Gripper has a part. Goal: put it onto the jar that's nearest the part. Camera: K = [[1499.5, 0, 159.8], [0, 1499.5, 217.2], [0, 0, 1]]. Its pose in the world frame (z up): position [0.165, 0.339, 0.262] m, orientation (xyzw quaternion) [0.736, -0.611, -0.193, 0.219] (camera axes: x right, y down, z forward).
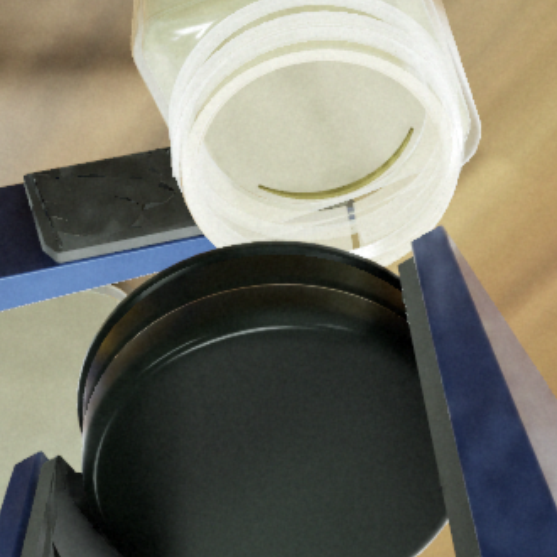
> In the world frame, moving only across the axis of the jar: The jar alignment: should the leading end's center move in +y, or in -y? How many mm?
-y, 6.9 mm
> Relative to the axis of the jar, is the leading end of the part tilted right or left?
Left
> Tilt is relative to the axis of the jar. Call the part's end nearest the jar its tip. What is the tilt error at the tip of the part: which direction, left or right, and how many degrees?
Left, 2°
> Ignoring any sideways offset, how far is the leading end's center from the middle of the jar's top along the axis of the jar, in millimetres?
36.9 mm
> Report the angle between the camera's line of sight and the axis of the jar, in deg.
33°
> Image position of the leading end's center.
(267, 397)
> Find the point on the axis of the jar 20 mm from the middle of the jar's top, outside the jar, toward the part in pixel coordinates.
(332, 264)
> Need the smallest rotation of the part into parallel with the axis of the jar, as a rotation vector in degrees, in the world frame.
[-2, -2, 0]
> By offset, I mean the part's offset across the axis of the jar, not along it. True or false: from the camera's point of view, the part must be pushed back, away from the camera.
False
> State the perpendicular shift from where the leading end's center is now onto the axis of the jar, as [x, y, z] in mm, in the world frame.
[7.1, -6.9, 0.0]
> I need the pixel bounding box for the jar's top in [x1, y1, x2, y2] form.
[181, 48, 460, 283]
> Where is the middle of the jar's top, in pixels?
(319, 172)
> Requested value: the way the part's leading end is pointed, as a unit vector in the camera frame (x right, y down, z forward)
[-0.02, -0.53, 0.85]
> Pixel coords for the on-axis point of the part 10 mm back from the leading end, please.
(275, 458)
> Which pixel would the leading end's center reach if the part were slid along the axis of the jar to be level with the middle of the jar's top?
(254, 209)
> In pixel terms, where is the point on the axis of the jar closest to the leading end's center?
(344, 356)
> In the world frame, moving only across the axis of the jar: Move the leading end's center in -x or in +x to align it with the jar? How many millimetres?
+x, 7.1 mm
